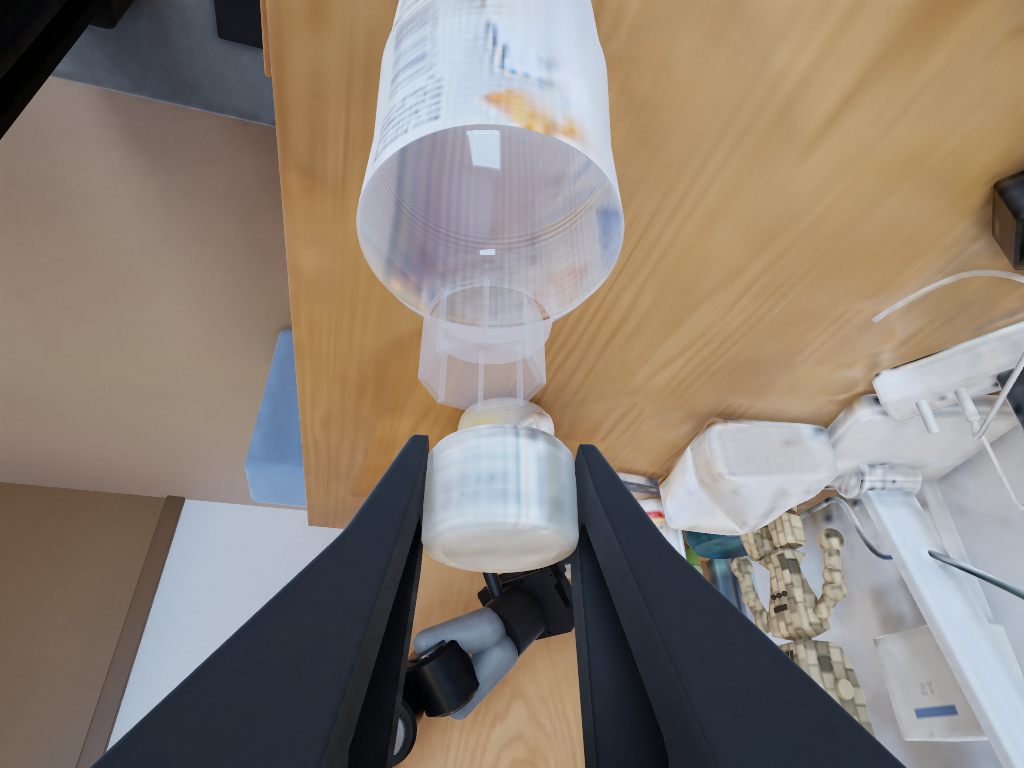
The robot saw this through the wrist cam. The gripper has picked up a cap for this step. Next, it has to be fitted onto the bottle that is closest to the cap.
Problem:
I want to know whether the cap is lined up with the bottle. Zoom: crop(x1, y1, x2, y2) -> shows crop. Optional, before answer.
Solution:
crop(270, 300, 580, 610)
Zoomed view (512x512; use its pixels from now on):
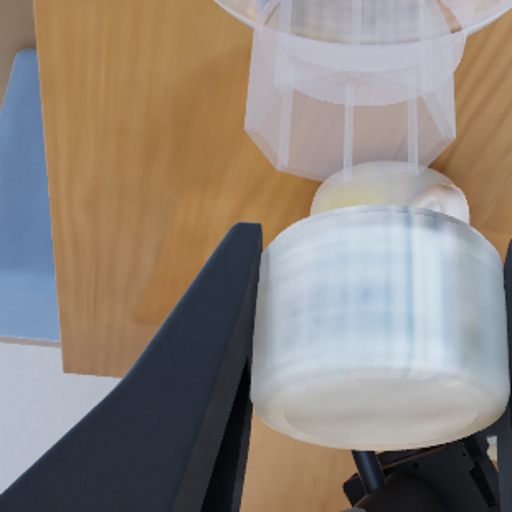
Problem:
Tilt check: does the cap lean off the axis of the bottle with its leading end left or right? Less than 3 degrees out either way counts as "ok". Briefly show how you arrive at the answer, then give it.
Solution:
Leading end at (379, 258)
10 mm back along its center line: (380, 335)
If it were straight, that would be at (379, 335)
The difference has a component of 1.0 px right
At about 8.67 px/mm, that's 1.0 / 8.67 = 0.1 mm
Its back end leans asin(0.1 / 10) = 1° that way, so its leading end points left
=> ok
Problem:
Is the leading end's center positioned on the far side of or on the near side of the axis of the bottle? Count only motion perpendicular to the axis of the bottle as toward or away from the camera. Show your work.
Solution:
Leading end at (379, 258), bottle at (350, 133)
Gap along the axis ≈ 8.8 mm
Pushed straight on, it lands at (380, 195)
Its miss has a component of 60.7 px to the far side
Scale that way ≈ 4.44 px/mm
Offset = 60.7 / 4.44 = 13.7 mm
=> far side
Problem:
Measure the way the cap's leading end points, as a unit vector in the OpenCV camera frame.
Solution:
[-0.02, -0.82, 0.57]
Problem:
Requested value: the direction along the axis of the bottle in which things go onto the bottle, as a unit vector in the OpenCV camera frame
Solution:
[0.00, -0.83, 0.56]
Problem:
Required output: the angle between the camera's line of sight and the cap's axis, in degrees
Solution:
62 degrees
